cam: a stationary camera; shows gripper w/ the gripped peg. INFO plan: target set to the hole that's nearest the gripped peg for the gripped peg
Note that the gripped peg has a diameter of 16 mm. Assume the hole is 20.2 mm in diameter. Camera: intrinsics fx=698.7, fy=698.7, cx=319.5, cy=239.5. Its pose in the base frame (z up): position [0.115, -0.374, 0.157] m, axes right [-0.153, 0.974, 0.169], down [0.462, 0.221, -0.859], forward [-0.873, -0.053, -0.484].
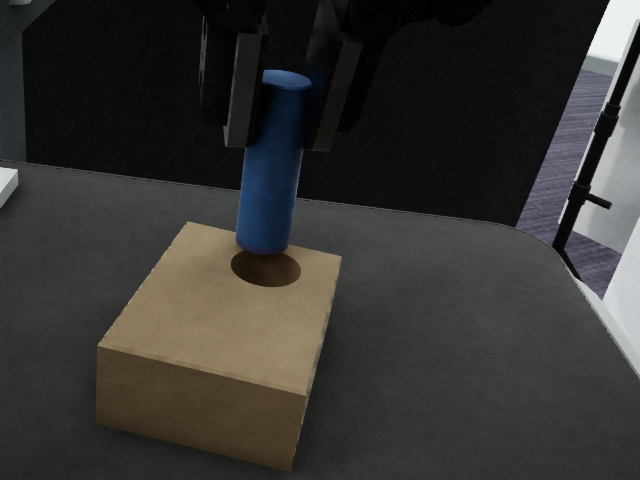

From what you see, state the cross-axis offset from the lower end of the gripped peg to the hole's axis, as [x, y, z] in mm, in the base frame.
[11.5, 4.0, 0.0]

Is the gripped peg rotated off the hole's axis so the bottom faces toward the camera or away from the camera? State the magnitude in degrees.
toward, 1.4°

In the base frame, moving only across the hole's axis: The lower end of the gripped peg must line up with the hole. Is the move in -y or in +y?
+y

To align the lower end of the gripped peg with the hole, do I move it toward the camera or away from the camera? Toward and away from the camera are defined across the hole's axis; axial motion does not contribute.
toward

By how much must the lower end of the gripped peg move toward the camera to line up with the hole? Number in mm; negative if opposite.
+12.0

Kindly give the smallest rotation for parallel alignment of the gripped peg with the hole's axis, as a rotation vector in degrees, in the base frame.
[-1, 1, 0]

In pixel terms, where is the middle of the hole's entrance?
(266, 267)

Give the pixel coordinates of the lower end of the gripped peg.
(261, 242)

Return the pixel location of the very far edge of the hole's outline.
(268, 249)

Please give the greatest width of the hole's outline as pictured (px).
71 px

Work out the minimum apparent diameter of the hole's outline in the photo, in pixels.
37 px

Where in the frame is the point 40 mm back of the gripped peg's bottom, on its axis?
(278, 113)

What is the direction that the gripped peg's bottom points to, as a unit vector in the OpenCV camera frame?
[-0.15, 0.87, 0.46]

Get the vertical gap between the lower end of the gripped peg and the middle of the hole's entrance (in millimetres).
0.9 mm

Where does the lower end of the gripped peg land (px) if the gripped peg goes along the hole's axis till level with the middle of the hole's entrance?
(261, 244)

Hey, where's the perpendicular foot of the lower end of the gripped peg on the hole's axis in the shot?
(266, 264)
